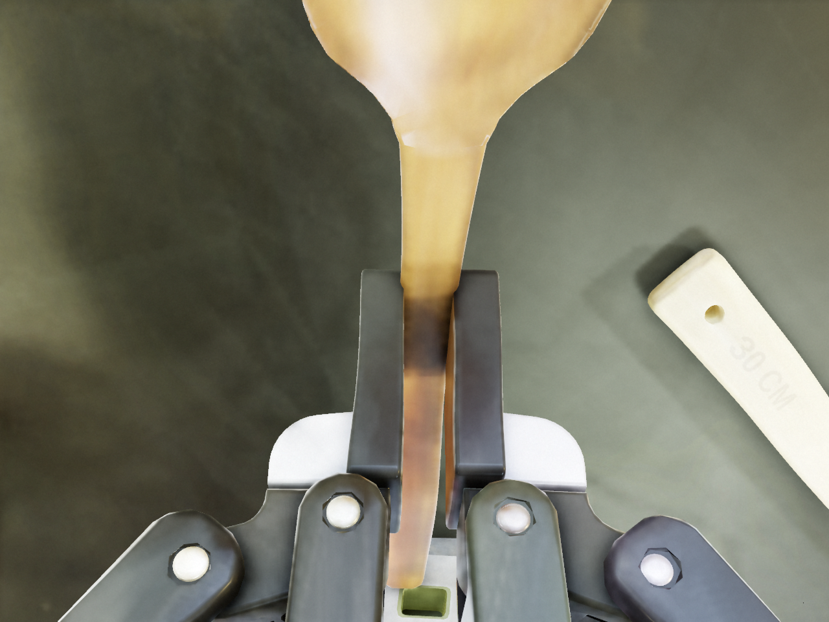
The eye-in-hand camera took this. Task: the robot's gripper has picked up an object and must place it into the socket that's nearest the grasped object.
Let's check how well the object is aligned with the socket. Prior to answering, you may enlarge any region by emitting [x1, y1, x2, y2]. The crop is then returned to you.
[300, 452, 470, 622]
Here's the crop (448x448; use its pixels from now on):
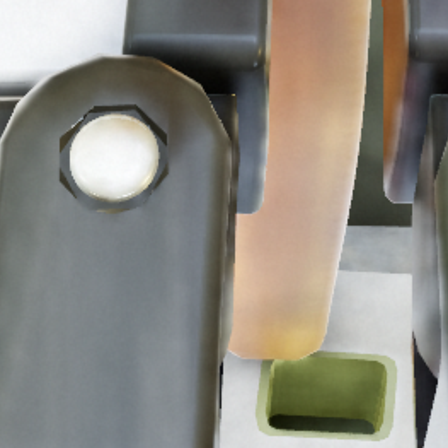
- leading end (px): [272, 335]
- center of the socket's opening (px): [326, 394]
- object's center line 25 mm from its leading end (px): [281, 239]
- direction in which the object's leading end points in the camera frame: [-0.04, 0.63, 0.78]
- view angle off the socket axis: 19 deg
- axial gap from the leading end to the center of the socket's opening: 1.1 mm
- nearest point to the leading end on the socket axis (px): [327, 391]
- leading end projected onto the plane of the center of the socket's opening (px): [272, 338]
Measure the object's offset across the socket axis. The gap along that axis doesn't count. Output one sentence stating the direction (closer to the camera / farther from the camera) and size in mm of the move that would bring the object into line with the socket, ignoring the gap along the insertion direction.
Move it 5.2 mm closer to the camera.
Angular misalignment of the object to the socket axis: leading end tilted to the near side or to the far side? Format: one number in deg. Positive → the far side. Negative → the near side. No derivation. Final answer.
-1
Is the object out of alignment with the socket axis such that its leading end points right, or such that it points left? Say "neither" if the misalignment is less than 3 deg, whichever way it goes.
neither
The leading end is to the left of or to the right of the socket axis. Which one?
left
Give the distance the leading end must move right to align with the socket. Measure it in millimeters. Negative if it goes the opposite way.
6.6
